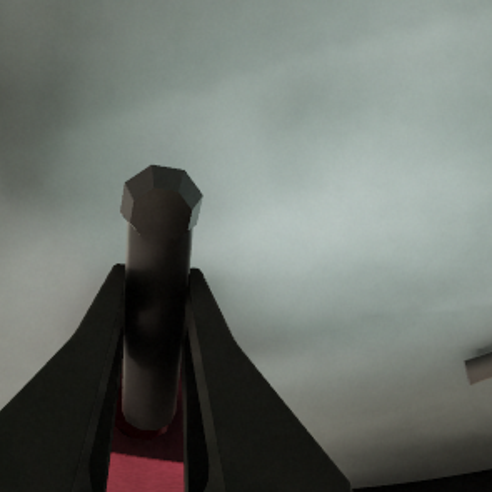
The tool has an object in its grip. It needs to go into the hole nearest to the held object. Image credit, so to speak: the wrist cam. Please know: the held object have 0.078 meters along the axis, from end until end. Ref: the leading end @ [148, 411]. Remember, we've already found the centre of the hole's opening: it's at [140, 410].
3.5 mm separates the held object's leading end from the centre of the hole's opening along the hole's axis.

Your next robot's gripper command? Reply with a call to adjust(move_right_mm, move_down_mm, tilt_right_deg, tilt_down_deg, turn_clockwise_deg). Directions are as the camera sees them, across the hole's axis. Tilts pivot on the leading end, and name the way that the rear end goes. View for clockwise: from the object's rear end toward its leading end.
adjust(-1.7, -1.9, 12, 20, 0)
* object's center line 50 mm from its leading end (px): [159, 270]
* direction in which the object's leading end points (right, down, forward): [-0.05, 0.93, 0.37]
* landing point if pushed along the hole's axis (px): [145, 416]
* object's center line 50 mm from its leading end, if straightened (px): [210, 323]
